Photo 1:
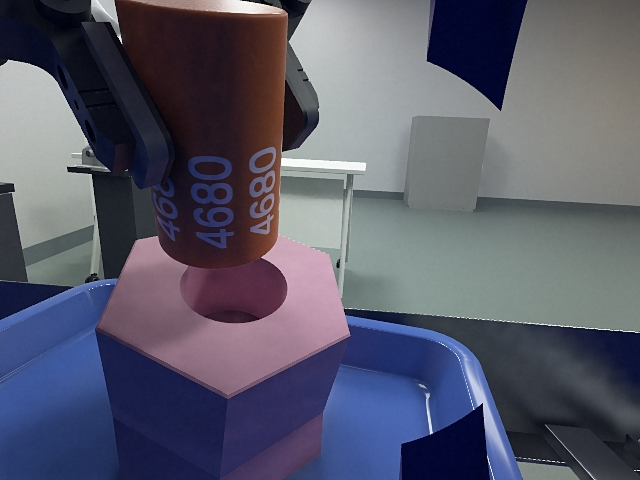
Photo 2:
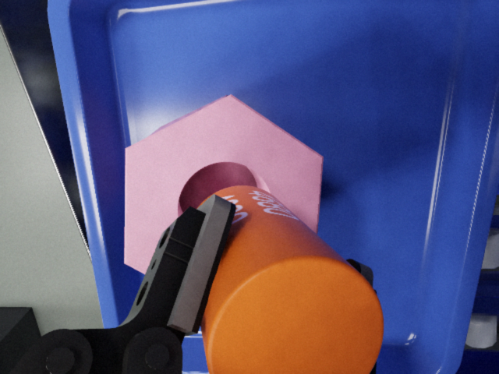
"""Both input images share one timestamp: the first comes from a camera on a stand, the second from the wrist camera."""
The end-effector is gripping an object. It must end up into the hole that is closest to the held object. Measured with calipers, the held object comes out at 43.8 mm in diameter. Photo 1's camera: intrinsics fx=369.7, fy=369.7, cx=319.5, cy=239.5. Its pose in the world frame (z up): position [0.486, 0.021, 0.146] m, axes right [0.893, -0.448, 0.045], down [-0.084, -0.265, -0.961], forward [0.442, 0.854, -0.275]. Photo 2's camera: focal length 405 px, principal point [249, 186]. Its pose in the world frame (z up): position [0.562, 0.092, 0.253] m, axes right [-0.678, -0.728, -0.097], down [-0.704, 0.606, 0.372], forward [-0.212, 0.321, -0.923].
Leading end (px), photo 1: [220, 233]
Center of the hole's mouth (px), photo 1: [235, 283]
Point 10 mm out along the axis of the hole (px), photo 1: [237, 265]
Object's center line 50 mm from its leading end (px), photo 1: [211, 99]
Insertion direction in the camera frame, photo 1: [-0.19, 0.81, 0.55]
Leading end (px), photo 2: [239, 237]
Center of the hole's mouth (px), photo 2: [226, 209]
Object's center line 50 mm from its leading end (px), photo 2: [272, 294]
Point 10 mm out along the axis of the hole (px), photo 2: [228, 213]
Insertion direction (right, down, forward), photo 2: [-0.16, -0.14, 0.98]
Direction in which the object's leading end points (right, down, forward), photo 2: [-0.21, -0.22, 0.95]
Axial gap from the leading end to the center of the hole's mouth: 25.1 mm
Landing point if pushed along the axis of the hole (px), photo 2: [232, 222]
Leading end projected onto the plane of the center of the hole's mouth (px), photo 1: [217, 282]

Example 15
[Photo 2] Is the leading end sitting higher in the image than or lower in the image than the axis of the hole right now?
Lower

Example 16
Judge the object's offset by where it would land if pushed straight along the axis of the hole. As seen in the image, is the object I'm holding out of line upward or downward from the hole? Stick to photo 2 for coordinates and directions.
downward

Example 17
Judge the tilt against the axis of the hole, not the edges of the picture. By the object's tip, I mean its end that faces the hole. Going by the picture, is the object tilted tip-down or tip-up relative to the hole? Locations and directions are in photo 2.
tip-up

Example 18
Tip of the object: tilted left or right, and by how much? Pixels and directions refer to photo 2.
Left by 3°

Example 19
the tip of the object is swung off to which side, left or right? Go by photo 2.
left
